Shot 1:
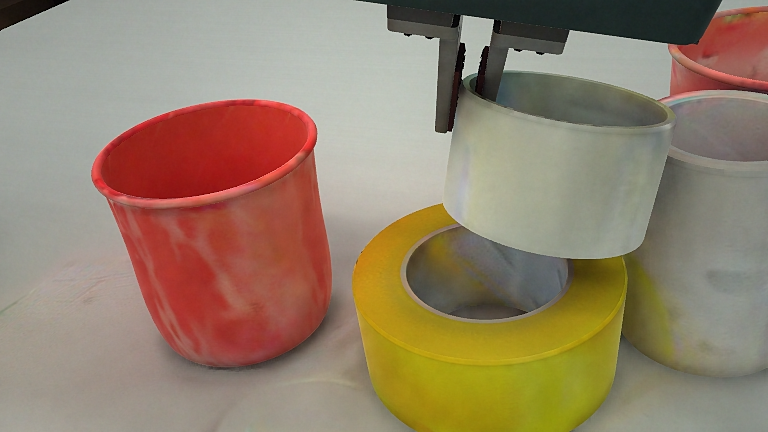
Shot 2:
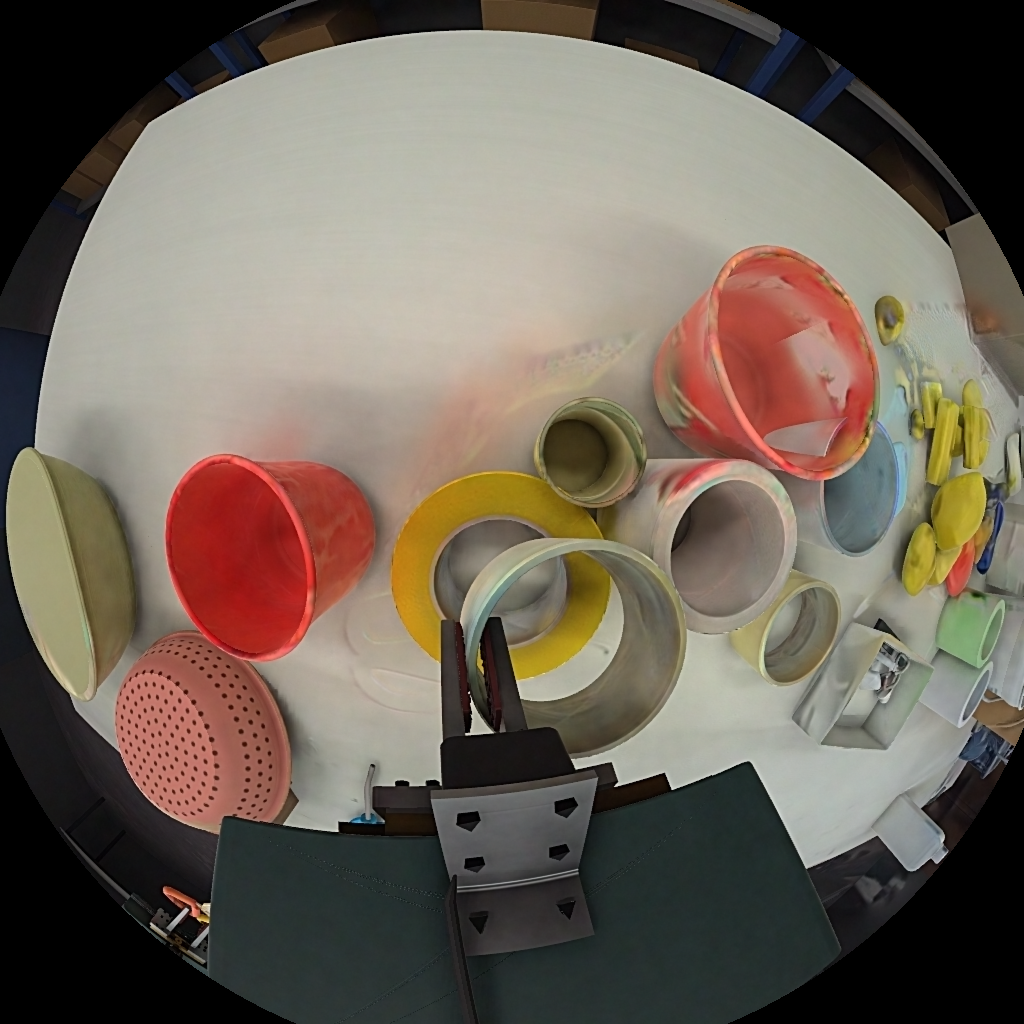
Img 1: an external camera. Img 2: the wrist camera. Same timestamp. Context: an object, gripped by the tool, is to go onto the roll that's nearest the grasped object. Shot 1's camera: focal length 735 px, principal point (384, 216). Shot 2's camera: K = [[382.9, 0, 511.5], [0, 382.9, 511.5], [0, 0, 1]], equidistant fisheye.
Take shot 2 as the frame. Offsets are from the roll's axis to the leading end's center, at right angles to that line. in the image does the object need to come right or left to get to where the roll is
left

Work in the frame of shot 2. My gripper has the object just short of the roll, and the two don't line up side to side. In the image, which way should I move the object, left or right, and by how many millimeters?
Left, 26 mm

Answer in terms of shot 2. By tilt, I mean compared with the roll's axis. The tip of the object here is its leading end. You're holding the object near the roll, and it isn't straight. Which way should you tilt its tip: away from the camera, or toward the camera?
toward

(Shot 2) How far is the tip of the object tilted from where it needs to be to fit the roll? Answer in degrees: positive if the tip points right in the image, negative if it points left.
-11°

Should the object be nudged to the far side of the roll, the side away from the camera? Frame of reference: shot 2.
No

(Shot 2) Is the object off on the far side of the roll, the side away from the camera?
Yes
